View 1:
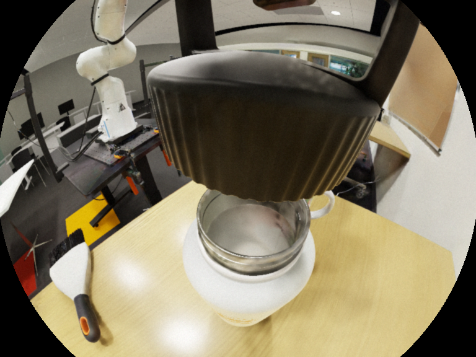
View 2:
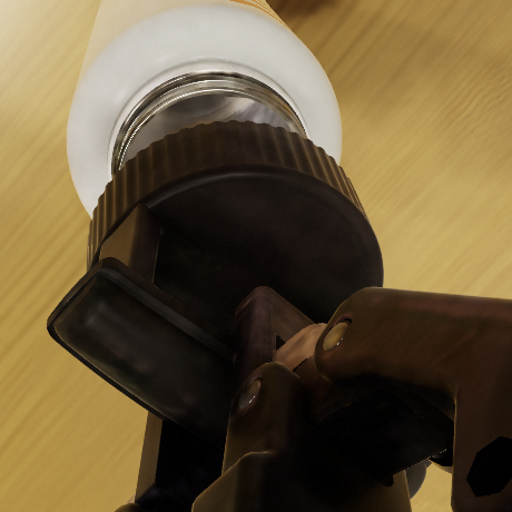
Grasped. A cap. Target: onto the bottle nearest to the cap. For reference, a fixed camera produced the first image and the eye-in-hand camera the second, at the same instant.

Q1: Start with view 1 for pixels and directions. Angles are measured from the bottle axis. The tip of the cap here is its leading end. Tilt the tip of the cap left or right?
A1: Right
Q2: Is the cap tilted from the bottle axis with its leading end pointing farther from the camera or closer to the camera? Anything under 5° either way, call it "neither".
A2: Farther
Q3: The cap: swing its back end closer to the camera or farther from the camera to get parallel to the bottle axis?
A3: Farther
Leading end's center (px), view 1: x=259, y=125
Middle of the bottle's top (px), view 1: x=254, y=206
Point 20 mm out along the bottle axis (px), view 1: x=257, y=173
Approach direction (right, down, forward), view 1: [0.00, 0.80, 0.60]
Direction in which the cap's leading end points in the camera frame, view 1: [-0.04, 0.68, 0.73]
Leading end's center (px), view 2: x=226, y=244
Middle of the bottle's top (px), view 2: x=215, y=187
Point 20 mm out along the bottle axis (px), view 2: x=221, y=213
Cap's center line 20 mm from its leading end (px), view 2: x=236, y=292
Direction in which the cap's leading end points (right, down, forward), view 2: [-0.11, -0.59, 0.80]
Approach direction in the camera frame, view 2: [-0.08, -0.43, 0.90]
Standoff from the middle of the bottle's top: 41.0 mm
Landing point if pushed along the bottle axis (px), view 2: x=215, y=187
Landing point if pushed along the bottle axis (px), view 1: x=254, y=206
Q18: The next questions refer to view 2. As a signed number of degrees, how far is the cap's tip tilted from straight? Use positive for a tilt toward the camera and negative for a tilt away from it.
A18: +11°
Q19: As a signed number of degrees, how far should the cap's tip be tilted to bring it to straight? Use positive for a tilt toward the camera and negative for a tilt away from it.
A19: -11°
